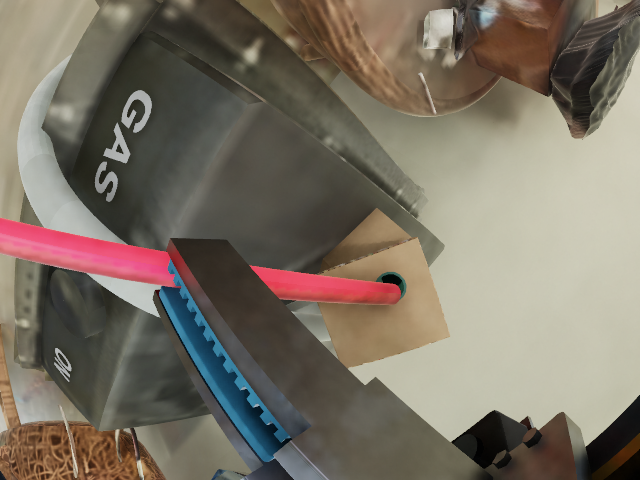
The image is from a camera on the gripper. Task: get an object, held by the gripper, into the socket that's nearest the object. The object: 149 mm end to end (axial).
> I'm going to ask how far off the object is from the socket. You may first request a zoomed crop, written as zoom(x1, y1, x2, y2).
zoom(350, 260, 450, 360)
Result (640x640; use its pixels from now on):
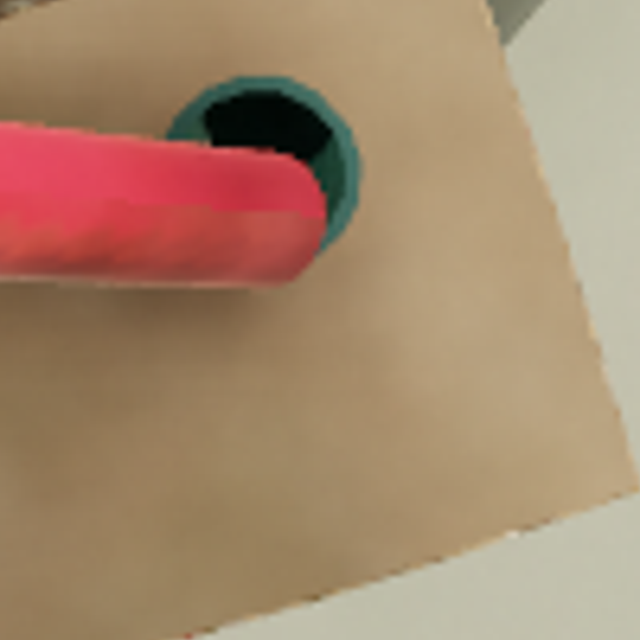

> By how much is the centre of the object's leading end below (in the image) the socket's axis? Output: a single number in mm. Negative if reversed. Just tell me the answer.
2.6

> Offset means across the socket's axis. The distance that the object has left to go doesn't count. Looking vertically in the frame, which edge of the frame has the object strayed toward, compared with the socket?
The bottom edge

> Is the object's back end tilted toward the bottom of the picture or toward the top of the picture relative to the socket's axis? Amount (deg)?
up, 11 degrees

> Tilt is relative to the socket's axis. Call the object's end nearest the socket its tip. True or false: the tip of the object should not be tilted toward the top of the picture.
False

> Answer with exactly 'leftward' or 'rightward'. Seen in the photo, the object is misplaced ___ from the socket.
rightward

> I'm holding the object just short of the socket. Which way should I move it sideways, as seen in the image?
Left.

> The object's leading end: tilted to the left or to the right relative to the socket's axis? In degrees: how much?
right, 33 degrees

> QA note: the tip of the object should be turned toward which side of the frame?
Left
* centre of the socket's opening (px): [259, 175]
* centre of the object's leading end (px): [267, 220]
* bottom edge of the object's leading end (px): [257, 289]
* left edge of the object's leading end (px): [211, 220]
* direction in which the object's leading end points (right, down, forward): [0.74, 0.18, 0.65]

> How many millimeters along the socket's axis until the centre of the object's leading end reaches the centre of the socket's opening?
Unclear when looking along the axis: about 0 to 10 mm. A look from the side would help.
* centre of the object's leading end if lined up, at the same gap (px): [258, 184]
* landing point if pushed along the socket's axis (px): [268, 210]
